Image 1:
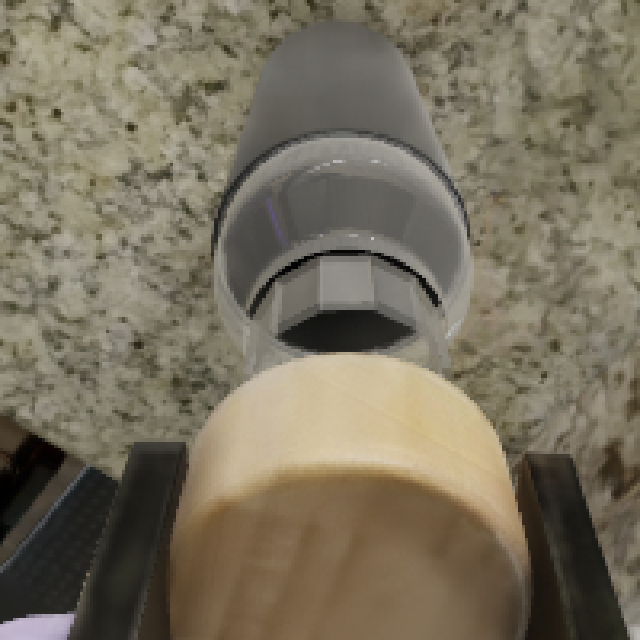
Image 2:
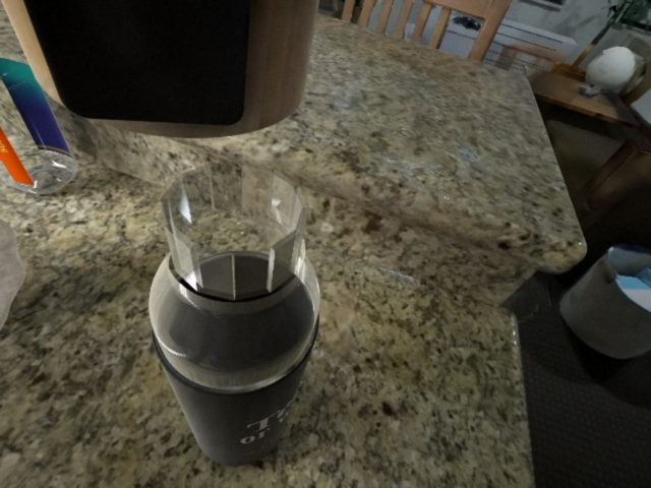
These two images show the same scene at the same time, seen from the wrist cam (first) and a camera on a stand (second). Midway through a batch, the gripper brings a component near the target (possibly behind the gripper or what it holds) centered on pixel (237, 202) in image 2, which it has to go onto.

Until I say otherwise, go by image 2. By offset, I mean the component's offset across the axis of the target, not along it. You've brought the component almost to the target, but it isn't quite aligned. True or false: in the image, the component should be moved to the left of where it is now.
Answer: False
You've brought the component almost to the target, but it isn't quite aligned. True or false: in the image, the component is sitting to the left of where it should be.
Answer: True
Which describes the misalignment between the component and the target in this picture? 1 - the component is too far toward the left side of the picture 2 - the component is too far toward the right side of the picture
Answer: 1
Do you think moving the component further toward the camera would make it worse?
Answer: Yes
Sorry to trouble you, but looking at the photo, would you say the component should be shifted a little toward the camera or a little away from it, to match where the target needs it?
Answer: away
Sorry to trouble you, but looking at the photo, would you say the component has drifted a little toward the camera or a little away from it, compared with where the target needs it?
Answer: toward
